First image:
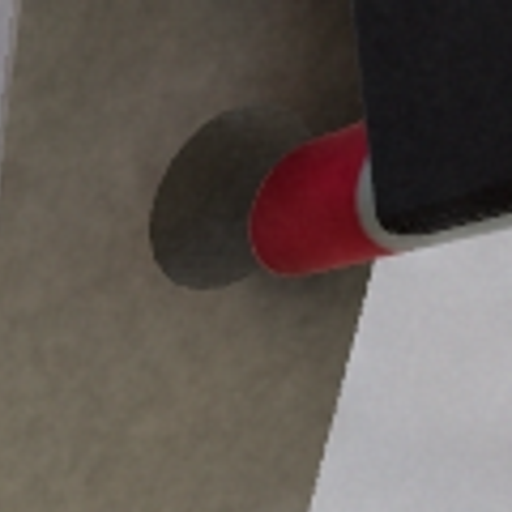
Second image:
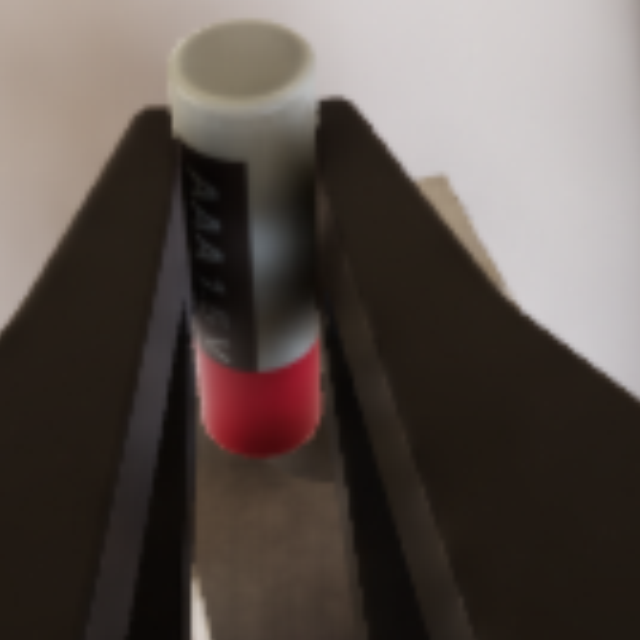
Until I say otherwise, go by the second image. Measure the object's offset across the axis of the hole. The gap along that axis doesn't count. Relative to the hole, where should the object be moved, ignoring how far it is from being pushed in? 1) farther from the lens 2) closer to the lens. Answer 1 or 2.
2

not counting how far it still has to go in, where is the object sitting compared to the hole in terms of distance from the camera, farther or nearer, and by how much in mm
farther, 1 mm

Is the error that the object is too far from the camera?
Yes

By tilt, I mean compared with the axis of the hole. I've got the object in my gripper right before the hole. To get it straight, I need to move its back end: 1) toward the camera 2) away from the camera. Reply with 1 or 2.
2

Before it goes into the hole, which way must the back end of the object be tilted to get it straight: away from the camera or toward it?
The back end must be tilted 8° away from the camera.

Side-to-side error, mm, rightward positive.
-6 mm

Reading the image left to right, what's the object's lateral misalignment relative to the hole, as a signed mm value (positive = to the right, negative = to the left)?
-6 mm
